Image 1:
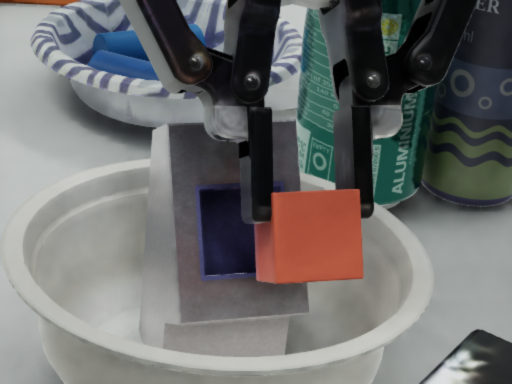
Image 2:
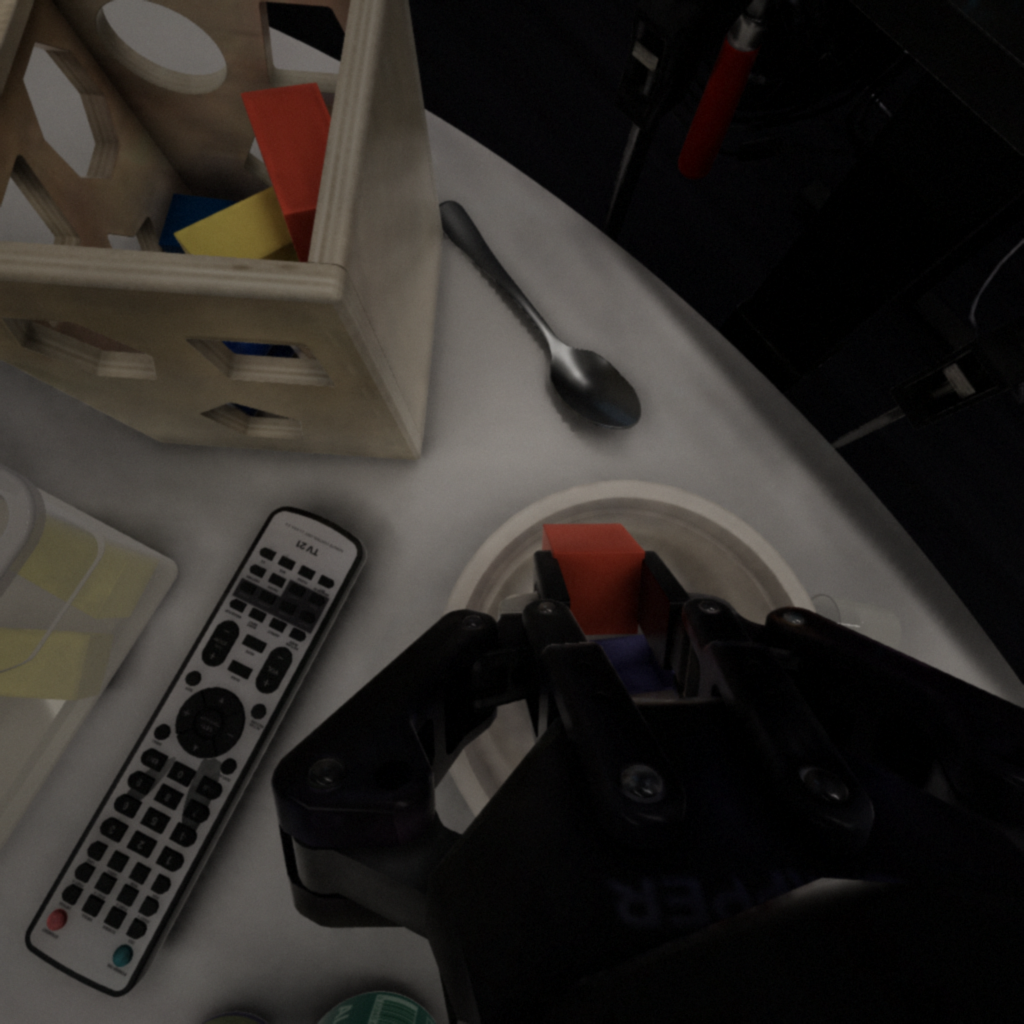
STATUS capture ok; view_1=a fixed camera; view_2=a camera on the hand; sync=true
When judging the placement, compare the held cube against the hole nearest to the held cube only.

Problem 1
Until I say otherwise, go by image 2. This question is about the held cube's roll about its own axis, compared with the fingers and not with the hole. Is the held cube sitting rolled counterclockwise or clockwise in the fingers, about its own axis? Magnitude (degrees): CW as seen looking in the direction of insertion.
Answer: 1° counterclockwise

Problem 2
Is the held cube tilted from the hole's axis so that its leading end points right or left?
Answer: Left

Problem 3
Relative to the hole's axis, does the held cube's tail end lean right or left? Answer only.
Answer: Right

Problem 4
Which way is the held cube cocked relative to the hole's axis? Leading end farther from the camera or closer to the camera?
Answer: Closer

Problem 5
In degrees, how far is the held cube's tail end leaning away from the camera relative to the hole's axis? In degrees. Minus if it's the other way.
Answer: 4
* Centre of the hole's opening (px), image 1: (243, 230)
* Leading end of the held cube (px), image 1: (296, 235)
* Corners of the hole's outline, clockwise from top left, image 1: (199, 189), (280, 184), (286, 270), (204, 276)
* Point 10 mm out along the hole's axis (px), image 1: (251, 229)
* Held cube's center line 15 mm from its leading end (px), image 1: (307, 237)
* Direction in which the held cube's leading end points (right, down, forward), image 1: [-0.22, 0.01, 0.98]
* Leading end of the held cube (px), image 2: (585, 614)
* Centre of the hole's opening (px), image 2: (624, 663)
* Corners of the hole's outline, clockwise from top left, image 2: (574, 644), (650, 635), (681, 685), (592, 695)
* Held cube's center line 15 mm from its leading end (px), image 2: (587, 575)
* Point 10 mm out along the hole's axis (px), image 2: (623, 639)
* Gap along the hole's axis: 19.8 mm
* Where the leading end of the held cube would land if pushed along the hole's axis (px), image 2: (587, 661)
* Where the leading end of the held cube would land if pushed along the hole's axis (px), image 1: (277, 237)

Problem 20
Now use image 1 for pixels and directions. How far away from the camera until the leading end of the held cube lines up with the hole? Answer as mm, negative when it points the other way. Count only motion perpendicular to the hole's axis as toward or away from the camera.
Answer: -12.6

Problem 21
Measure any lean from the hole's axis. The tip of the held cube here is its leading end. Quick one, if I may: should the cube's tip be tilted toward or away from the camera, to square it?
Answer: Toward

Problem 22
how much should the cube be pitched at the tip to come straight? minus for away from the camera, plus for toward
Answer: +5°

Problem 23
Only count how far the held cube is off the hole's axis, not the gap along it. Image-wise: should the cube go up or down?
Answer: Up
